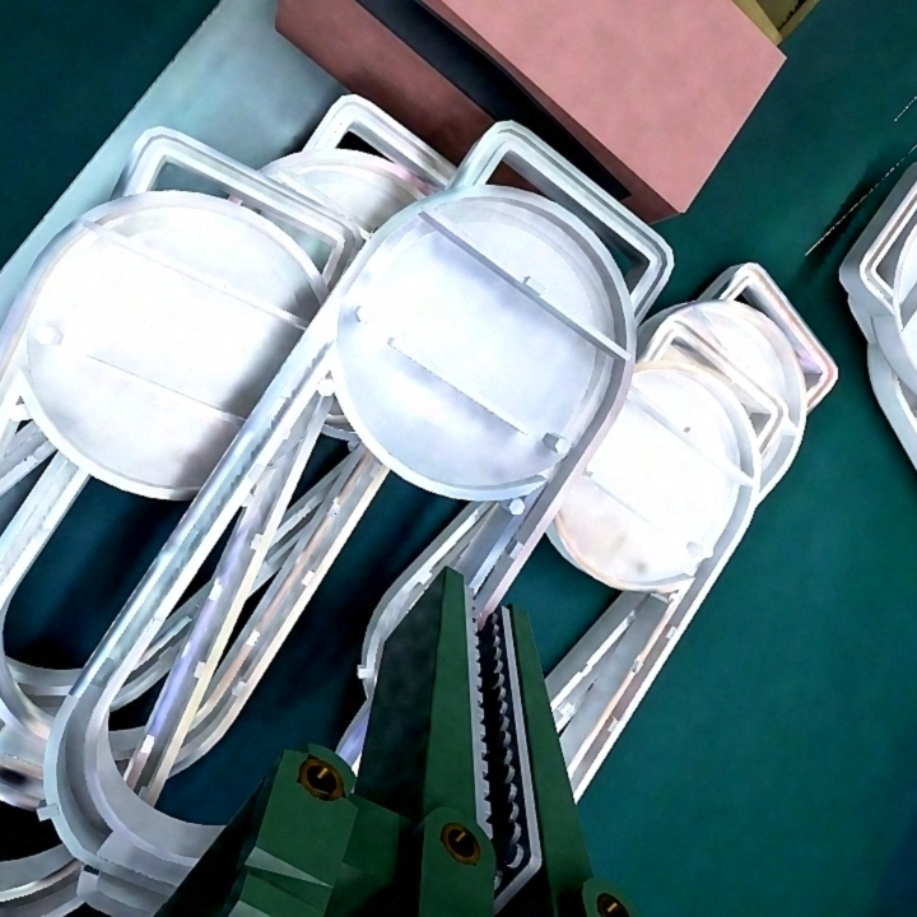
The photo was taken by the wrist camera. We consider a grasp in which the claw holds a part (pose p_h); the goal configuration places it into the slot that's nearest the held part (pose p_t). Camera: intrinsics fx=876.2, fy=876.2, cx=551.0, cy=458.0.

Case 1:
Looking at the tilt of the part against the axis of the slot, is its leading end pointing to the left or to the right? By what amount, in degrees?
1° left
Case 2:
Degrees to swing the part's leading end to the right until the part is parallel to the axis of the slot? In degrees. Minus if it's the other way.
+1
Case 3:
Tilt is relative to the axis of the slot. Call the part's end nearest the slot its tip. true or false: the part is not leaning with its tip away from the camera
true
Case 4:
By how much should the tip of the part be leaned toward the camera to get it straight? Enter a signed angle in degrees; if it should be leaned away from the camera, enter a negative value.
-5°
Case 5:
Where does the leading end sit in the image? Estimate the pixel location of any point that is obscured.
x=588, y=188
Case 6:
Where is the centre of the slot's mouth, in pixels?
x=480, y=80
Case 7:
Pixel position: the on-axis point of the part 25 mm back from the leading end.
x=524, y=287
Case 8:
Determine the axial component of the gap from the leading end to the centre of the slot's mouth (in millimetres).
5.2
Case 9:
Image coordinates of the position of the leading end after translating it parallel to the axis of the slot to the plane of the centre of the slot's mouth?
x=601, y=168
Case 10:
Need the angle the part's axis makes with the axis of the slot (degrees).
5
